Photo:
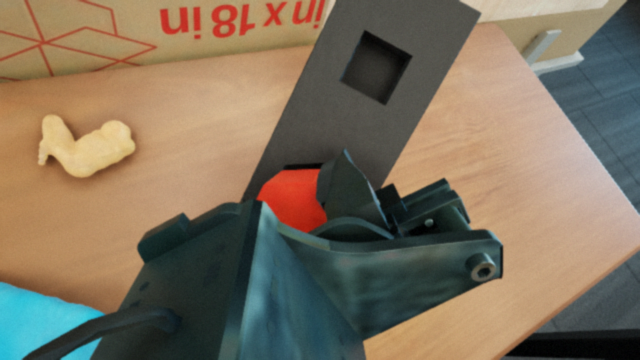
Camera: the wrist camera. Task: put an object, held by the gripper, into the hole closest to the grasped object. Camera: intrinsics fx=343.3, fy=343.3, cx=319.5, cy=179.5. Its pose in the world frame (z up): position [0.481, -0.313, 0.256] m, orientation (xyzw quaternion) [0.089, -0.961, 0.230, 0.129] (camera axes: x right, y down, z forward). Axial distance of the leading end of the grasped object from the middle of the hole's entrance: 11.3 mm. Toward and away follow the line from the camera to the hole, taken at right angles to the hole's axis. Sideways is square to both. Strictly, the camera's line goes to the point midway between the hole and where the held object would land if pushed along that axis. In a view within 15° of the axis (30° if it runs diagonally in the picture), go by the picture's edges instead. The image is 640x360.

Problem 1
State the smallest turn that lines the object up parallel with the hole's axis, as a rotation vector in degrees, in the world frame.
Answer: [0, -2, 2]
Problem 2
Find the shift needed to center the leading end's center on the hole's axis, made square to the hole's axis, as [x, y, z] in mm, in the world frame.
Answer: [0.1, -0.1, 0.1]
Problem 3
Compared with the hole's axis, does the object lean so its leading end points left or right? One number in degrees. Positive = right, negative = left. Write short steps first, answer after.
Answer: Leading end at (304, 204)
20 mm back along its center line: (296, 219)
If it were straight, that would be at (298, 220)
The difference has a component of 2.7 px left
At about 2.74 px/mm, that's 2.7 / 2.74 = 1.0 mm
Its rear end leans asin(1.0 / 20) = 3° that way, so its leading end points right
So: 3
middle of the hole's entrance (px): (307, 197)
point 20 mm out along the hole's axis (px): (302, 210)
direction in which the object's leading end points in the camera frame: [0.11, -0.20, 0.97]
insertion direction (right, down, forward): [0.07, -0.21, 0.97]
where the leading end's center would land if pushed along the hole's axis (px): (307, 197)
